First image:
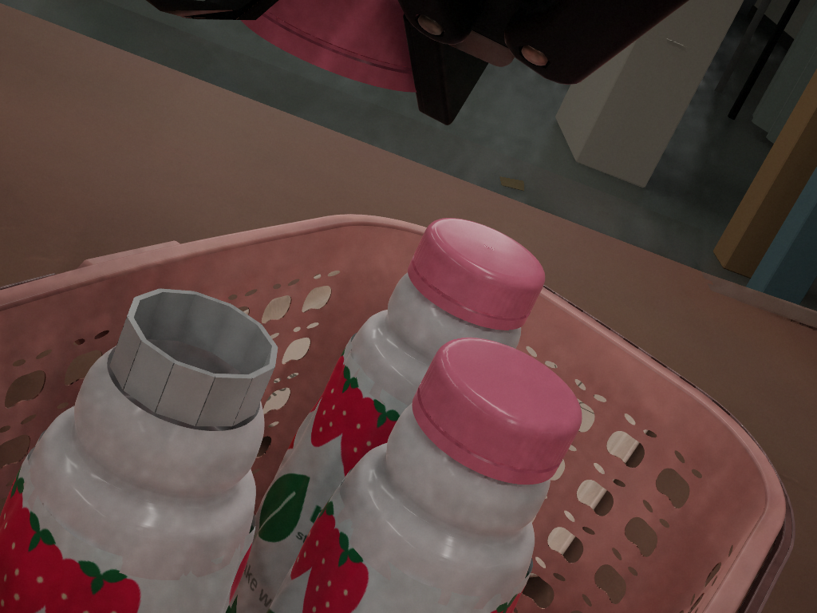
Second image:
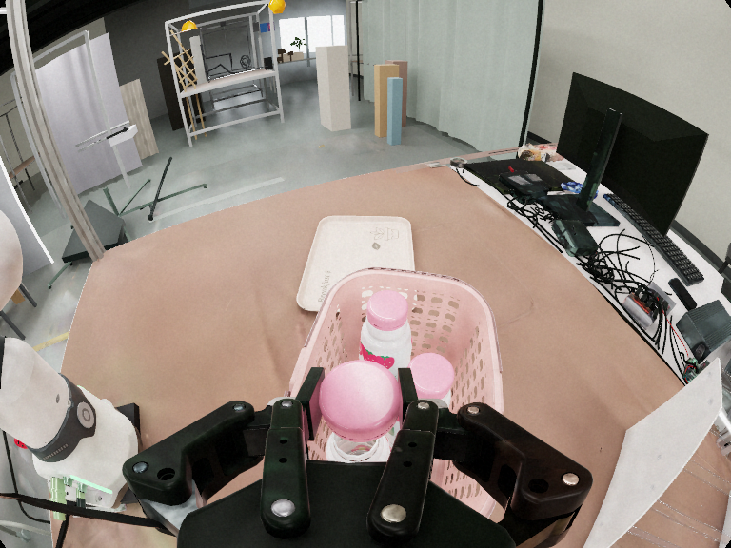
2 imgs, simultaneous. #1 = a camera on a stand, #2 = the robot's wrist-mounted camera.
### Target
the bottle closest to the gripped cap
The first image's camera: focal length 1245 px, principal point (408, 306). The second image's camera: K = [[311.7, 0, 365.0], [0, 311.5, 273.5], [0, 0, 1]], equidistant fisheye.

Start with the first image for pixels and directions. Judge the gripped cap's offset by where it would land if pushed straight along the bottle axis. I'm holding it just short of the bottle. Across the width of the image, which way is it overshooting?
To the right.
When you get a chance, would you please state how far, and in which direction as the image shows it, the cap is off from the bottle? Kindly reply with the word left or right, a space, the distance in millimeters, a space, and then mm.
right 4 mm
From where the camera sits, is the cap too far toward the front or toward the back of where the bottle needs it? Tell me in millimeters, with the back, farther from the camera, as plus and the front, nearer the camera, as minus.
-8 mm
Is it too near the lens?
Yes
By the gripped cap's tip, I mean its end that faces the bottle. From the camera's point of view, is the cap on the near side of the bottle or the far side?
The near side.
